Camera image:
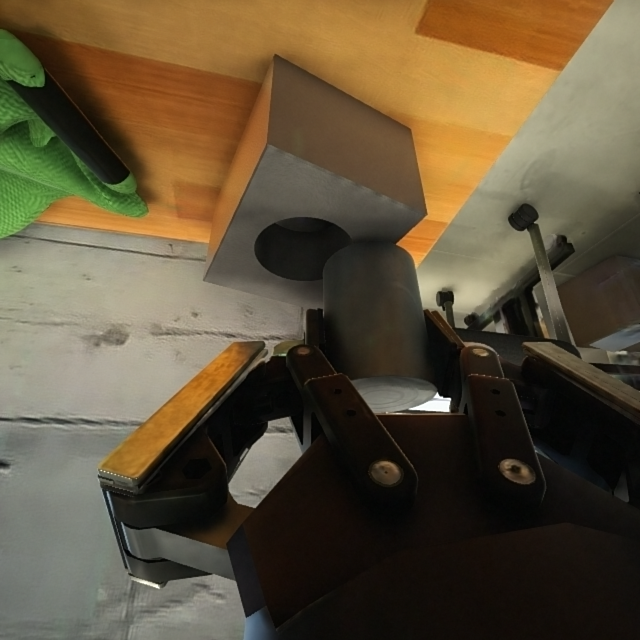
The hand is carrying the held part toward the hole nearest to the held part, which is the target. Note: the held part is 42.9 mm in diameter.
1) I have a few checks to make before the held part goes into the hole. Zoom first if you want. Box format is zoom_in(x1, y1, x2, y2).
zoom_in(130, 130, 520, 520)
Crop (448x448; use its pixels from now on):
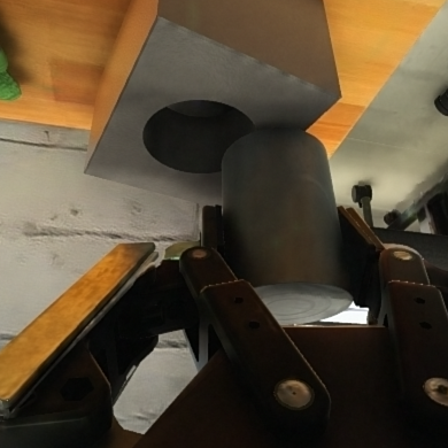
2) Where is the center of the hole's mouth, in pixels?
[200, 140]
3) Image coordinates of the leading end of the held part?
[273, 162]
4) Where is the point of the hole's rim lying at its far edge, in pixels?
[205, 173]
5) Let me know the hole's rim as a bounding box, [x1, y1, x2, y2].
[142, 100, 257, 173]
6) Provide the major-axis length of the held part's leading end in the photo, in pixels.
106 px
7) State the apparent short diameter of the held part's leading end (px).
65 px
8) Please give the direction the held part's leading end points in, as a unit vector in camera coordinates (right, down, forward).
[-0.01, -0.86, 0.51]
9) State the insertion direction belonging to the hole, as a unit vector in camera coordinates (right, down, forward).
[-0.01, -0.88, 0.48]
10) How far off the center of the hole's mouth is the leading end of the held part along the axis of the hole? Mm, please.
3 mm
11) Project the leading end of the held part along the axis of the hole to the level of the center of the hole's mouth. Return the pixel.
[273, 156]
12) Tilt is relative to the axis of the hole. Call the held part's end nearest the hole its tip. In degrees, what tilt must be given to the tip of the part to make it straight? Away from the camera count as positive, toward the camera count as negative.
-2°
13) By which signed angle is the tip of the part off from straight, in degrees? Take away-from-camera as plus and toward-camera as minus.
+2°
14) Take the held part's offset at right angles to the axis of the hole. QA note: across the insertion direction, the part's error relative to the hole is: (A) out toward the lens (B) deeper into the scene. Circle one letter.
B
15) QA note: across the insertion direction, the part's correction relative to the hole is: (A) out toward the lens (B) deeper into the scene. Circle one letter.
A
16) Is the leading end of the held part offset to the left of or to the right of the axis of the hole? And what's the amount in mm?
Right, 29 mm
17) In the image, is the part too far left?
No
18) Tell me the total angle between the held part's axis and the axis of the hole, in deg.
2 degrees
